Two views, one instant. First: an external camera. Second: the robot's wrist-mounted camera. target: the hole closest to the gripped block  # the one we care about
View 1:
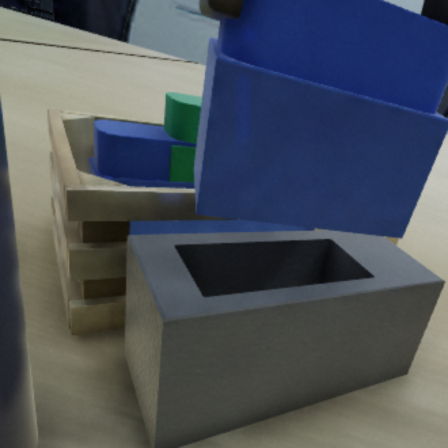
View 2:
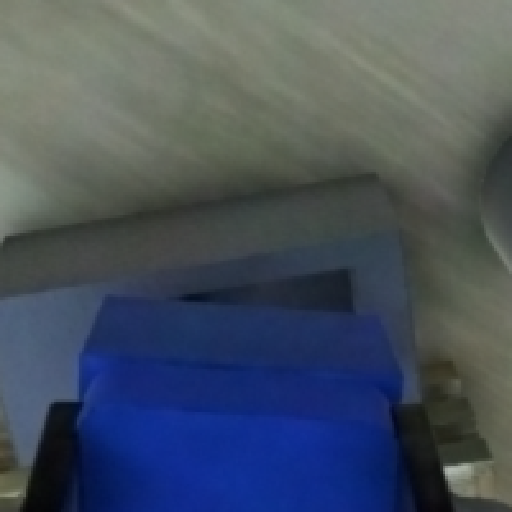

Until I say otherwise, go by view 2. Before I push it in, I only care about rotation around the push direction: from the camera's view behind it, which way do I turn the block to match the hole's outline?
Counterclockwise

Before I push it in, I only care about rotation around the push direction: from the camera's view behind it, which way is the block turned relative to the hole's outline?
Clockwise

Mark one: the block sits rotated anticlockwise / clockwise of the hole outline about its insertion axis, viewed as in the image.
clockwise

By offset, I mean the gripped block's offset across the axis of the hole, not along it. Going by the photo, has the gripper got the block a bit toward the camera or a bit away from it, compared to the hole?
A bit toward the camera, 5.2 mm.

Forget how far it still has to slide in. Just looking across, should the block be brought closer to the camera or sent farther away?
farther away

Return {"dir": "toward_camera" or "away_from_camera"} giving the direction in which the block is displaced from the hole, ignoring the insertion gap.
{"dir": "toward_camera"}

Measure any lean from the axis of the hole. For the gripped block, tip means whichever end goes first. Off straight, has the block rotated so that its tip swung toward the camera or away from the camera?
Away from the camera
